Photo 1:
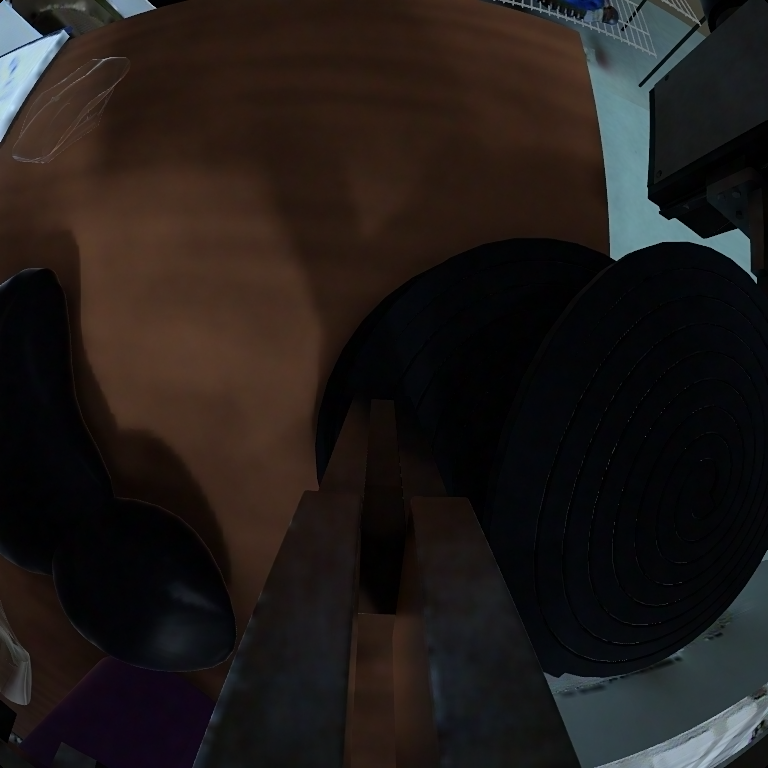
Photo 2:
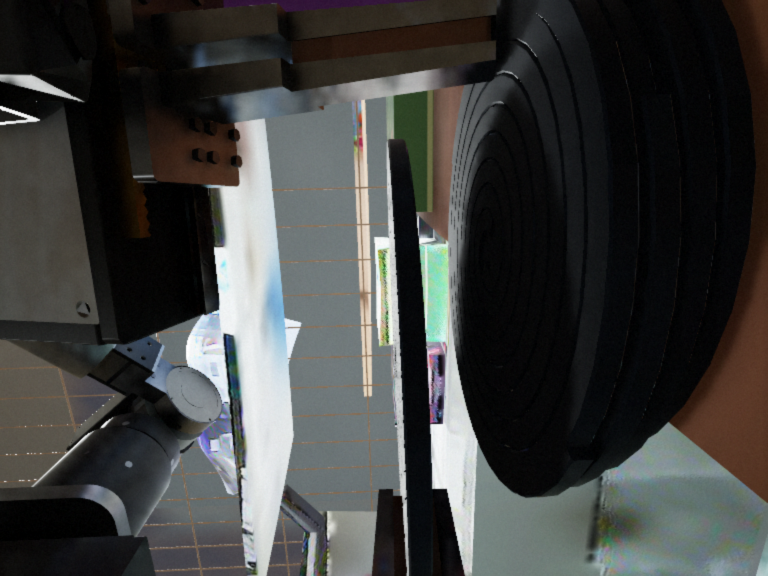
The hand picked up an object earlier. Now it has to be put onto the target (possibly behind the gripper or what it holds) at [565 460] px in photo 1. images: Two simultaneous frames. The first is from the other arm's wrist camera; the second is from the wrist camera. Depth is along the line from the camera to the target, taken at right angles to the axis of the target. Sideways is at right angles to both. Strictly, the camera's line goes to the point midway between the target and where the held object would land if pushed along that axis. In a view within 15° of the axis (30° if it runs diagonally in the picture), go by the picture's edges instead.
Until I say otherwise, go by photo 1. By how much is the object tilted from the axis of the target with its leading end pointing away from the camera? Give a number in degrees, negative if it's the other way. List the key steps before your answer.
If it were straight, the object would be seen about 52° from end-on
It's seen about 53° from end-on
Its rear end leans 53 - 52 = 1° further from the camera, so its leading end points nearer to the camera
Answer: -1

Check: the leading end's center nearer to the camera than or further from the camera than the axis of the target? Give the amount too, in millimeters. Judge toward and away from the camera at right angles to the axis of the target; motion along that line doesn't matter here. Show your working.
Photo 1: leading end at (695, 485), target at (565, 460)
Photo 2: leading end at (409, 357), target at (485, 249)
Let g be the gap along the axis, d the offset away from photo 1's camera, and s the offset downward in photo 1
s ≈ -6.5 mm
In photo 1 it looks 36.1 mm out along the axis: 0.53 g + 0.85 d + 0.05 s = 36.1
In photo 2 it looks 21.5 mm out along the axis: 0.97 g + 0.11 d + 0.24 s = 21.5
Solving: g = 20.4 mm, d = 30.2 mm
Answer: 30.2 mm further

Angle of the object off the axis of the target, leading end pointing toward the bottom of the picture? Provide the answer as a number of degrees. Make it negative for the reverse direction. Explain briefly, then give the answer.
Leading end at (695, 485)
10 mm back along its center line: (722, 496)
If it were straight, that would be at (722, 495)
The difference has a component of 1.0 px toward the bottom of the picture
At about 4.32 px/mm, that's 1.0 / 4.32 = 0.2 mm
Its rear end leans asin(0.2 / 10) = 1° that way, so its leading end points toward the top of the picture
Answer: -1
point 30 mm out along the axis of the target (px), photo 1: (634, 493)
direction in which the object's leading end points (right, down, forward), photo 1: [-0.04, -0.06, 1.00]
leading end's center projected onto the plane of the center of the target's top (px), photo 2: (480, 354)
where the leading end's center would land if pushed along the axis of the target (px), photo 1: (648, 468)

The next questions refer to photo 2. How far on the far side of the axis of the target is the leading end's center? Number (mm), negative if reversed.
+10.4
